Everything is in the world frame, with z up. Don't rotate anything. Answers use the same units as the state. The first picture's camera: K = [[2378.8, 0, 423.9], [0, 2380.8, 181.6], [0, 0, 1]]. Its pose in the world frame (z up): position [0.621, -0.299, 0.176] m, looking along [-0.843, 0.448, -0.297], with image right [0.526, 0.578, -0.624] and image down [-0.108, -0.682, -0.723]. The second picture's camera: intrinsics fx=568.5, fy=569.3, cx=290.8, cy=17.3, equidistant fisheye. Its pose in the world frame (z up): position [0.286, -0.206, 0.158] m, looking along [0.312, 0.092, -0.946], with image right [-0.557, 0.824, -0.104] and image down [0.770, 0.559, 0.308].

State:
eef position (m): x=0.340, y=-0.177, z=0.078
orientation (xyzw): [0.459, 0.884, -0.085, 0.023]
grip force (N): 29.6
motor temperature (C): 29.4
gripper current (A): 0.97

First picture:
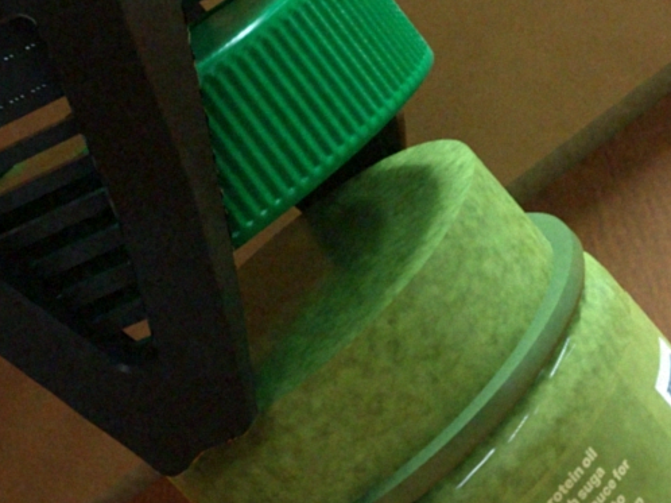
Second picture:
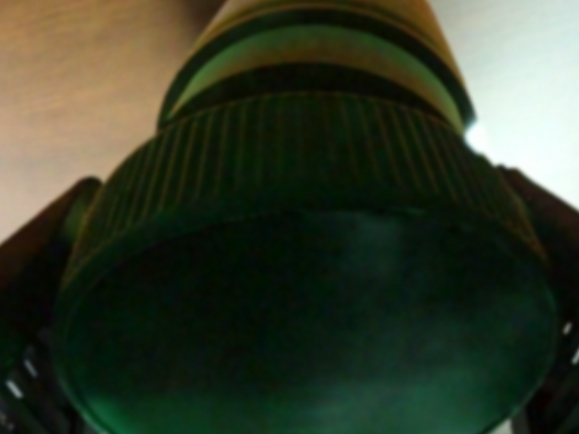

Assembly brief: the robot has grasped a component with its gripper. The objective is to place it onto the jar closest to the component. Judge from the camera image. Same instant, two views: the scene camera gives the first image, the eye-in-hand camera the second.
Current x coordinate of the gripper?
0.340 m
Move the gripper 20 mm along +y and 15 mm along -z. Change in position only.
x=0.000, y=0.020, z=-0.015
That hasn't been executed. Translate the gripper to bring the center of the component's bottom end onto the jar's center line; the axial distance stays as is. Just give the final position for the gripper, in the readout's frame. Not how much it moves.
x=0.339, y=-0.178, z=0.078
